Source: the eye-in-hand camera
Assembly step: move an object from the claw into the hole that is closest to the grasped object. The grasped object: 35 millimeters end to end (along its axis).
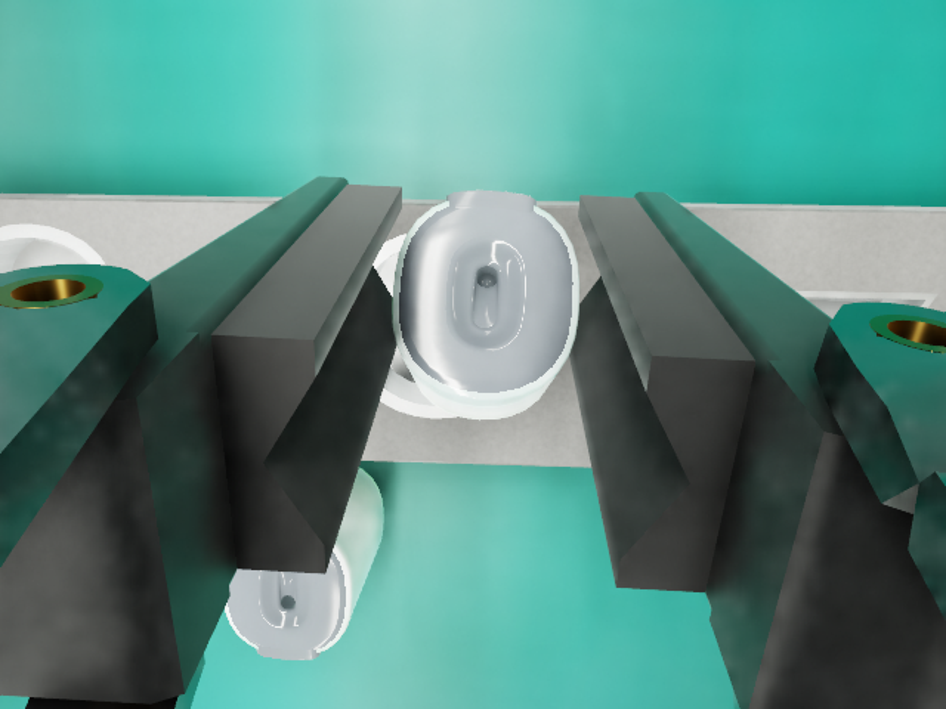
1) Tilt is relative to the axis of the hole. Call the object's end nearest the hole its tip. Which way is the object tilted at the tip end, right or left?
Left
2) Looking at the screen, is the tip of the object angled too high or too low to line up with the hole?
Too low
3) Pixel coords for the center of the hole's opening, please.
(435, 327)
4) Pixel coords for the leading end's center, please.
(483, 338)
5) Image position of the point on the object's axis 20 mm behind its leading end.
(484, 316)
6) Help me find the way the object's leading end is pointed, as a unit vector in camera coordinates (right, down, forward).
[0.00, 0.15, 0.99]
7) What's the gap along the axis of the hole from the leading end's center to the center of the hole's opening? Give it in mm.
Unclear from nearly end-on: roughly 0 to 8 mm. A side view would help.
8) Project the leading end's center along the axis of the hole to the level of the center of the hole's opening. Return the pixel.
(484, 331)
